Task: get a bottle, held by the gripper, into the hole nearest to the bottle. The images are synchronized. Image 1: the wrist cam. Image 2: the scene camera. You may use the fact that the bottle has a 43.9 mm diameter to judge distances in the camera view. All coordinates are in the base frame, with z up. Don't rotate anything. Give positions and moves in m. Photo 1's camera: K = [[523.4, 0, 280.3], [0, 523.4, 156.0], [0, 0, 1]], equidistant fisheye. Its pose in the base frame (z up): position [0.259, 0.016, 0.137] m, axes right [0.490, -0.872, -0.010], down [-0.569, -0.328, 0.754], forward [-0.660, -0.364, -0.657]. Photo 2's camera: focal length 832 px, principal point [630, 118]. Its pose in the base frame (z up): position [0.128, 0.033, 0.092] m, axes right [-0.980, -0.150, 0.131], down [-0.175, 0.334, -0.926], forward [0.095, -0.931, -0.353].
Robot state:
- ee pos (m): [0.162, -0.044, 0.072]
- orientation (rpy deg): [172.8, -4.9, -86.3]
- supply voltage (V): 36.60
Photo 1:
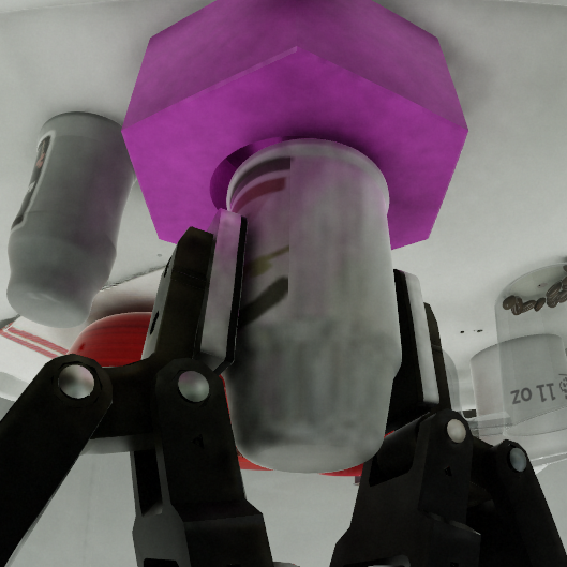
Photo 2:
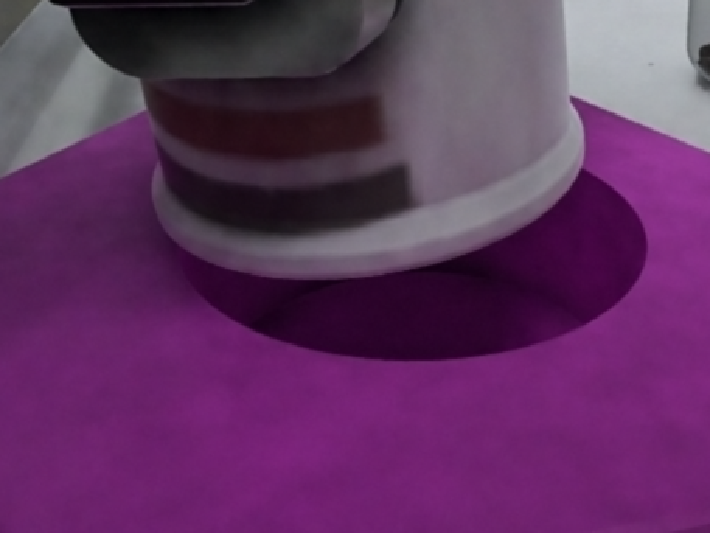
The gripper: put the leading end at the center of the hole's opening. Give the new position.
[0.156, -0.043, 0.067]
